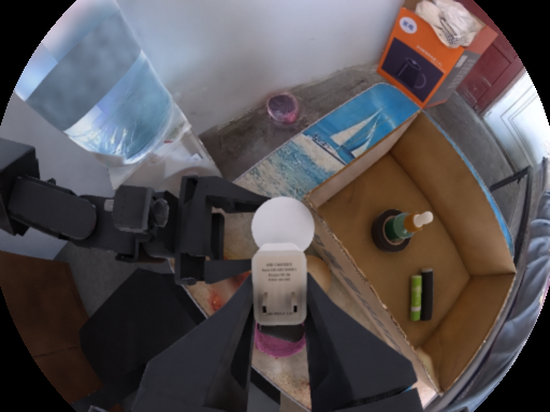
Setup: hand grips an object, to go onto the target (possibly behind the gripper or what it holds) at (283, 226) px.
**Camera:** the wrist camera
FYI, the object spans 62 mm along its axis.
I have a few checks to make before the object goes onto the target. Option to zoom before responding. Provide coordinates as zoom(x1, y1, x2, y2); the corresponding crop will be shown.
zoom(160, 160, 390, 390)
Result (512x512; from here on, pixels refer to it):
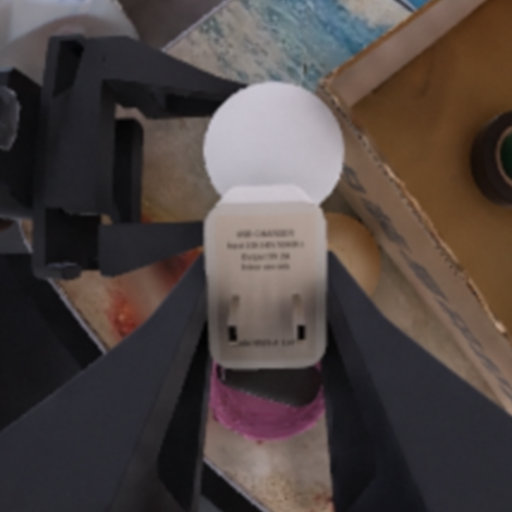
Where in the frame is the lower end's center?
x=266, y=245
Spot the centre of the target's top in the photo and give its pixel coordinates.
x=274, y=147
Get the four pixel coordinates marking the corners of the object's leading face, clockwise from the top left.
x=223, y=186, x=305, y=184, x=307, y=301, x=227, y=302
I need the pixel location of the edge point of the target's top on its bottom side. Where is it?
x=274, y=219
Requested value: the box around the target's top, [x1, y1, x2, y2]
[204, 81, 342, 218]
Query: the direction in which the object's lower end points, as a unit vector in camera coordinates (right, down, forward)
[0.02, 0.11, 0.99]
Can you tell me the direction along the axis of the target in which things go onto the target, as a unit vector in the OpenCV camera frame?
[0.03, 0.27, 0.96]
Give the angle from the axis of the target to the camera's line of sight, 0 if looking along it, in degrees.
10
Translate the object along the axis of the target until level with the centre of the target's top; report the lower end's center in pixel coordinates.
x=266, y=244
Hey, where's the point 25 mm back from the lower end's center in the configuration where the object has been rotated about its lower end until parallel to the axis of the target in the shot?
x=265, y=249
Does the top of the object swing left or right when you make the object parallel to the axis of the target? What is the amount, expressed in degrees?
0°
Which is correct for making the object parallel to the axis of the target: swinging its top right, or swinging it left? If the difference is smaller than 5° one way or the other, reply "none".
none
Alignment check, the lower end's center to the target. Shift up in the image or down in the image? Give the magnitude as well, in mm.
34.0 mm up
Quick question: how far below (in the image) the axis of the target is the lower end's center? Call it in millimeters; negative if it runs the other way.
34.0
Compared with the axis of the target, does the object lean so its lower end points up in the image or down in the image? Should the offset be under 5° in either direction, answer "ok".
Up
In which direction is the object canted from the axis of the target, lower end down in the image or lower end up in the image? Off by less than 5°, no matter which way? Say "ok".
Up
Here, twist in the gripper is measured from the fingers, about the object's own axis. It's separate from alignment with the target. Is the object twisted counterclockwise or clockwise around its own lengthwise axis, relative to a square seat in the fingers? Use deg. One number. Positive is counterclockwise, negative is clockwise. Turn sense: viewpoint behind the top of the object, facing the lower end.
1
